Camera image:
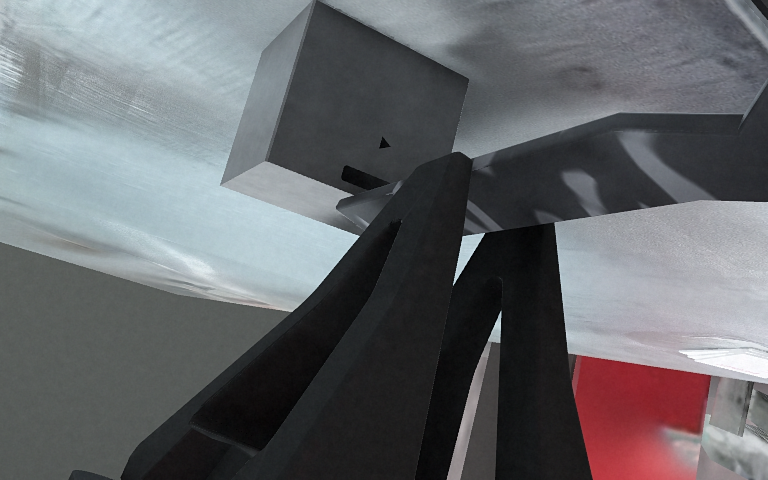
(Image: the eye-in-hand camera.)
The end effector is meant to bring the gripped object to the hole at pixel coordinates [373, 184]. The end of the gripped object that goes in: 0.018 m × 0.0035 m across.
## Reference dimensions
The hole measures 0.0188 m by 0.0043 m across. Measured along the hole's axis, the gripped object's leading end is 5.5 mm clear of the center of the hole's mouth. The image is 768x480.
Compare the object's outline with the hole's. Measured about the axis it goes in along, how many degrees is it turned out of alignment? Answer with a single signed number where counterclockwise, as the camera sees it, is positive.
-15.7 degrees
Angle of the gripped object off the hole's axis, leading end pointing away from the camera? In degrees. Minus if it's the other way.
0.2
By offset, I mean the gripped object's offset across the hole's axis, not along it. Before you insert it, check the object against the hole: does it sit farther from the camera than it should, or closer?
Closer
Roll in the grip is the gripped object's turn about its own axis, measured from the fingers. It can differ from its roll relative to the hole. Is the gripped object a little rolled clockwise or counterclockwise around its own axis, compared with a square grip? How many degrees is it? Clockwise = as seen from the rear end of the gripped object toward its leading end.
clockwise, 6.4°
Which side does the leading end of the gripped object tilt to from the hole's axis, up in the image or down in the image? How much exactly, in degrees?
down, 0.8°
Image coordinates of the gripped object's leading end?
(365, 223)
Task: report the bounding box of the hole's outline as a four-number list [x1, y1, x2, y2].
[340, 164, 404, 203]
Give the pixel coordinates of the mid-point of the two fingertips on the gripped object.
(486, 186)
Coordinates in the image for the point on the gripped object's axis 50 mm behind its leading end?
(481, 197)
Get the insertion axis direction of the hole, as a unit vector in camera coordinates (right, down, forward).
[-0.47, 0.07, 0.88]
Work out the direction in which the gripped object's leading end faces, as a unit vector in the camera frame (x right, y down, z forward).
[-0.46, 0.08, 0.88]
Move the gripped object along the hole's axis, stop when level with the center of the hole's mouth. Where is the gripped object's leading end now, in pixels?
(355, 225)
